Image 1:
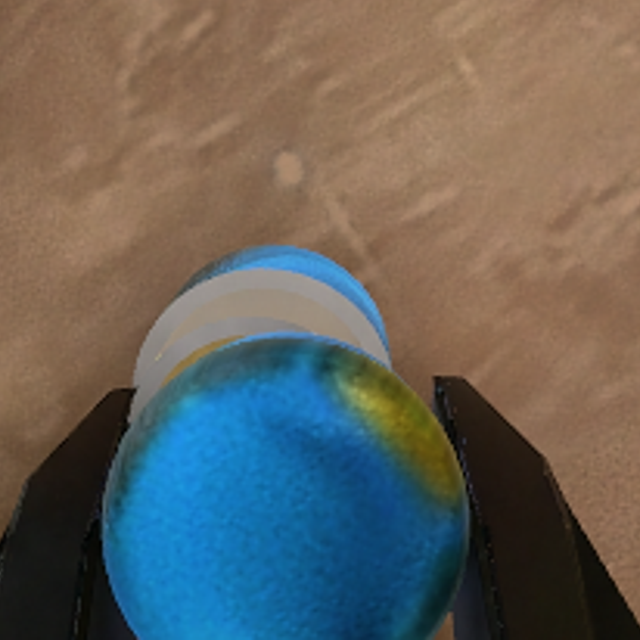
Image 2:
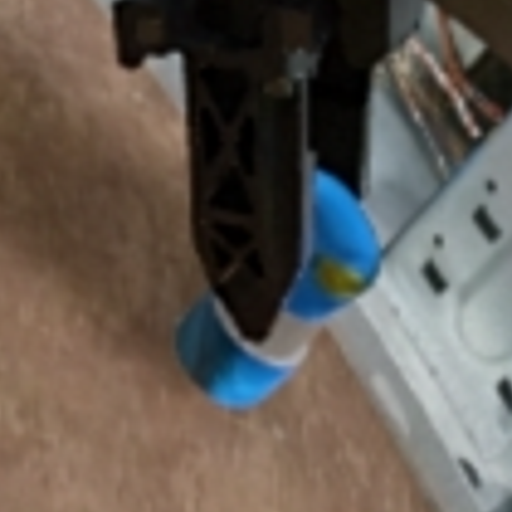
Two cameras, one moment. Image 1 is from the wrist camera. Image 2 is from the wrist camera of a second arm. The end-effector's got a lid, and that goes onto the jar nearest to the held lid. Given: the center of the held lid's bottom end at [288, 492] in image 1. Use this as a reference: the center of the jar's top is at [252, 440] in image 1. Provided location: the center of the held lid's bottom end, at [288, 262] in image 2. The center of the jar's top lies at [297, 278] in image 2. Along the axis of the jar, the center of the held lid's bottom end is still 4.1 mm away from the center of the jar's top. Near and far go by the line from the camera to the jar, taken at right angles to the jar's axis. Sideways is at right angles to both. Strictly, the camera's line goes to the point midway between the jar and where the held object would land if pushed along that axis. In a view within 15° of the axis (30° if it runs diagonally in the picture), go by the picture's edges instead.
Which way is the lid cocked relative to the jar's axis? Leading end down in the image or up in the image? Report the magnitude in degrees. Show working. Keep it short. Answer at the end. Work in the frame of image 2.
Leading end at [288, 262]
10 mm back along its center line: [315, 243]
If it were straight, that would be at [311, 238]
The difference has a component of 7.0 px down in the image
At about 4.09 px/mm, that's 7.0 / 4.09 = 1.7 mm
Its tail end leans asin(1.7 / 10) = 10° that way, so its leading end points up in the image
So: 10 degrees up
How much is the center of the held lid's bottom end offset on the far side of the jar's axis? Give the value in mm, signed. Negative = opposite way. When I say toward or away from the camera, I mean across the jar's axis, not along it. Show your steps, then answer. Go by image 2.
Image 2: leading end at [288, 262], jar at [297, 278]
Image 1: leading end at [288, 492], jar at [252, 440]
Let g be the gap along the axis, d the offset away from image 2's camera, and s the offset downward in image 2
s ≈ -4.3 mm
In image 2 it looks 1.3 mm out along the axis: 0.84 g + 0.55 d = 1.3
In image 1 it looks 4.9 mm across the axis (right is positive): -0.96 d - 0.27 s = 4.9
Solving: g = 4.1 mm, d = -3.9 mm
So: -3.9
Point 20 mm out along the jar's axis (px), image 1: [236, 507]
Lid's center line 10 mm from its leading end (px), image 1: [286, 510]
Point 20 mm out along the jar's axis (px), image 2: [342, 229]
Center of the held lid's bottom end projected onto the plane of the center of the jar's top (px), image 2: [280, 272]
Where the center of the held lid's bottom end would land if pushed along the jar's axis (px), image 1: [290, 479]
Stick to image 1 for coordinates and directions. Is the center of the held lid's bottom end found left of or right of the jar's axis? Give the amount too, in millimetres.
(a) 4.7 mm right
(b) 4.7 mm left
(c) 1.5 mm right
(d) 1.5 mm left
a
